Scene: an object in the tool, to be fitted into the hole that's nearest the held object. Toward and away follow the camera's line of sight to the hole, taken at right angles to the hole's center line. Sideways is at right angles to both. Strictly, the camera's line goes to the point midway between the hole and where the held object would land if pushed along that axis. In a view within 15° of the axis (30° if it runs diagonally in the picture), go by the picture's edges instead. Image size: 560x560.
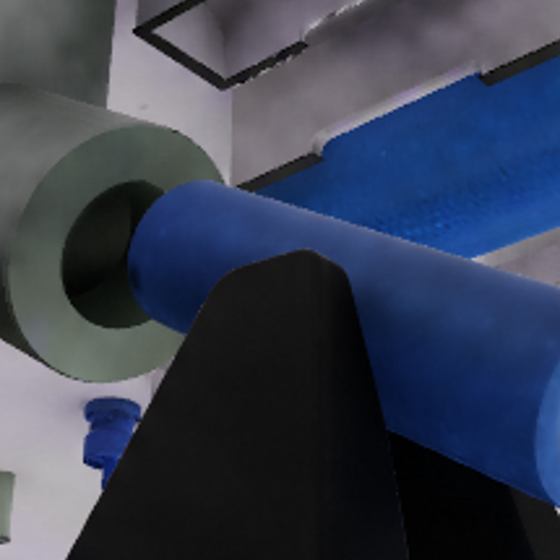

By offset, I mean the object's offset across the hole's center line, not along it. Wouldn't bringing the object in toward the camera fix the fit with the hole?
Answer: No
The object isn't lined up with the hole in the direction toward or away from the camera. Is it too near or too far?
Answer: Too near
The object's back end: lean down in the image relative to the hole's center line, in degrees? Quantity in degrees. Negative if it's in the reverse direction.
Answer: -1
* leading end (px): (189, 252)
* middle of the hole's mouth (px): (129, 255)
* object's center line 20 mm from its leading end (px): (323, 303)
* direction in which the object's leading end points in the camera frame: [-0.66, -0.18, 0.73]
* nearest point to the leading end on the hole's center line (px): (195, 284)
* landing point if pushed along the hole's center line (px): (124, 226)
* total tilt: 2 degrees
